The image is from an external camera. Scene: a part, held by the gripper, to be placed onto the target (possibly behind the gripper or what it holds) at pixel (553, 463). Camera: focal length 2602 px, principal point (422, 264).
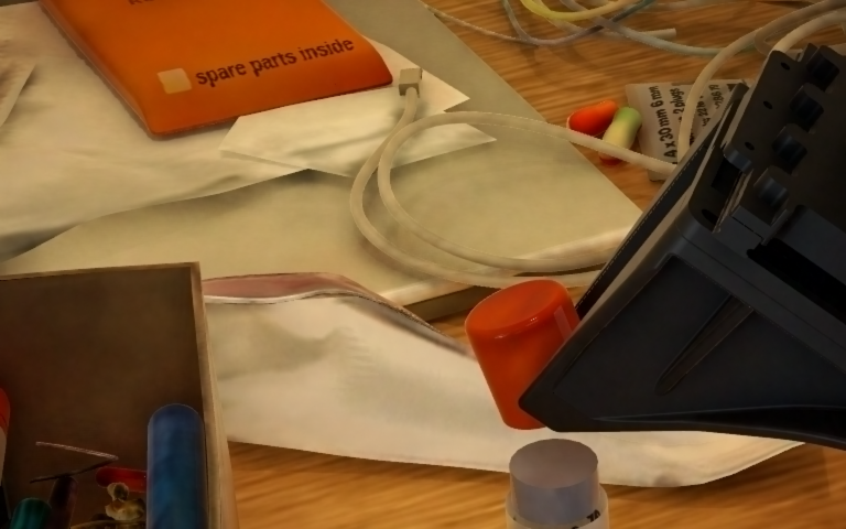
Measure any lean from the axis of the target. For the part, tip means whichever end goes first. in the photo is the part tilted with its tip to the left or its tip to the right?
right

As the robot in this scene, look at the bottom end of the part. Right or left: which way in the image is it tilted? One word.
right

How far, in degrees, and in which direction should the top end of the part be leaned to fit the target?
17° to the right

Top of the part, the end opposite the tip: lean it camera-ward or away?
Camera-ward

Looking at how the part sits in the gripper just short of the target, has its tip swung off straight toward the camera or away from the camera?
Its tip has swung 6° toward the camera.

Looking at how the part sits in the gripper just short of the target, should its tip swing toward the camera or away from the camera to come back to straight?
Its tip should swing 6° away from the camera.

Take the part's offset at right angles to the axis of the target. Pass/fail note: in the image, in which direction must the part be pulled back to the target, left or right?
Left

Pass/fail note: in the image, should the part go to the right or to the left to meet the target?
To the left

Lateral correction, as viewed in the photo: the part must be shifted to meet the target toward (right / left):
Left

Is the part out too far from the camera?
Yes

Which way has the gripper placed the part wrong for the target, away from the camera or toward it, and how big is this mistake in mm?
Away from the camera, 3.5 mm.
